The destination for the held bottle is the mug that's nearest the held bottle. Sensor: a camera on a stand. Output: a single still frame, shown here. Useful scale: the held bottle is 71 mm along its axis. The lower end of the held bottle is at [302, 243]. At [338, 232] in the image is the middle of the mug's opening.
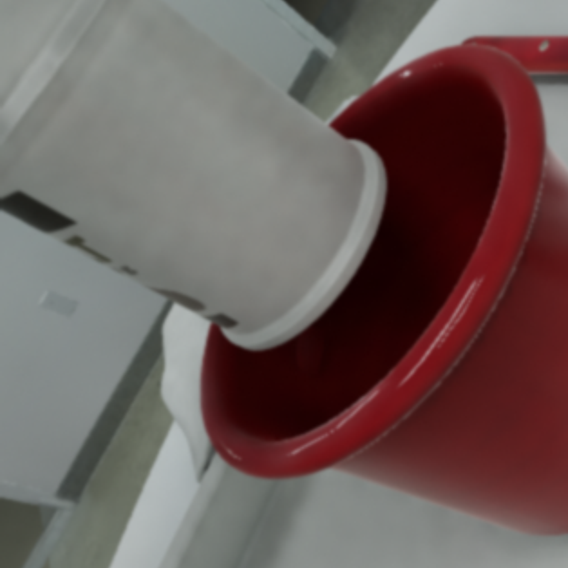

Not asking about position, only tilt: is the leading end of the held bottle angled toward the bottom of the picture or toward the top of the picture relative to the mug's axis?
Down

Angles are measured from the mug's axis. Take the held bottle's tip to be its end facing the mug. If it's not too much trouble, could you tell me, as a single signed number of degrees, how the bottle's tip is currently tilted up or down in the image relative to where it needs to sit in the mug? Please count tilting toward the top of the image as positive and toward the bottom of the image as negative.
-1.7°

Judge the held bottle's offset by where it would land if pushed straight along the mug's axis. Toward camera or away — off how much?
5.0 mm away from the camera.

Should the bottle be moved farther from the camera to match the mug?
No

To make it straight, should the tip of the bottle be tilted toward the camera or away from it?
The tip should be tilted 3.6° toward the camera.

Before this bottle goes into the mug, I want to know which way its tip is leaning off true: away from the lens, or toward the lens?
Away from the lens

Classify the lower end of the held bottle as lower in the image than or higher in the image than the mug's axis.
Lower
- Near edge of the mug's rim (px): [448, 294]
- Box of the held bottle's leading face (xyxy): [228, 146, 387, 351]
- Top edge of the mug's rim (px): [450, 57]
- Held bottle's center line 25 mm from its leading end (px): [185, 168]
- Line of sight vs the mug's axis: 65.4°
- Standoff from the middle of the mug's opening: 0.0030 m
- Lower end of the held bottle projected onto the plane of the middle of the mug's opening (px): [314, 250]
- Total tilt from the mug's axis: 3.9°
